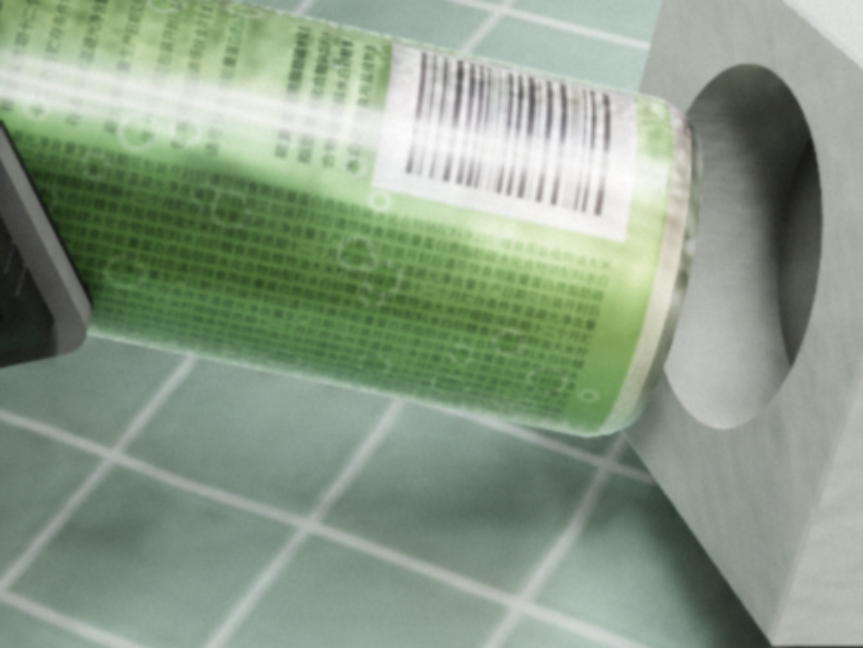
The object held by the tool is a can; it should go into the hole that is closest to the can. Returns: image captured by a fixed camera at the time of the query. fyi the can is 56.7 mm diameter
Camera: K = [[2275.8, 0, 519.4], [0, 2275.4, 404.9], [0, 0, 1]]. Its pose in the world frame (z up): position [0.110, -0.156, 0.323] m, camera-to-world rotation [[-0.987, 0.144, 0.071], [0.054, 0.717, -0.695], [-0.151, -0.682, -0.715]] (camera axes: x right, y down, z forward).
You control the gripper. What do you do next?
Tilt the can's tail end 8° down in the image and 14° closer to the camera, pivoting on its leading end. Move the can 5.6 mm up in the image and 9.0 mm closer to the camera. Then slide it straight in.
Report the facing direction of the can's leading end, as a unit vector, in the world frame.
[-0.91, 0.09, -0.40]
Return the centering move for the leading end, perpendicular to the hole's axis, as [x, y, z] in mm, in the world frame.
[-5.1, 2.8, 8.8]
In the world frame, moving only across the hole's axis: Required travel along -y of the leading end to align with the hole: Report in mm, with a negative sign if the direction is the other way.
-2.8
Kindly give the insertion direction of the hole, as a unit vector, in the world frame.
[-0.88, -0.19, -0.44]
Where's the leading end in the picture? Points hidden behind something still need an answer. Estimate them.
(655, 275)
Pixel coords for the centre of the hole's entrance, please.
(729, 246)
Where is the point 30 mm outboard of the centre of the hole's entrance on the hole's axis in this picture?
(560, 233)
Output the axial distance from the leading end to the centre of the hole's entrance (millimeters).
8.4 mm
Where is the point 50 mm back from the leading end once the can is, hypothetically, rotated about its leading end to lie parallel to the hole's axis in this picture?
(368, 255)
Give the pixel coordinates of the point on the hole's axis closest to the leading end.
(682, 243)
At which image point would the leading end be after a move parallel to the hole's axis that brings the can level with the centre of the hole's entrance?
(701, 278)
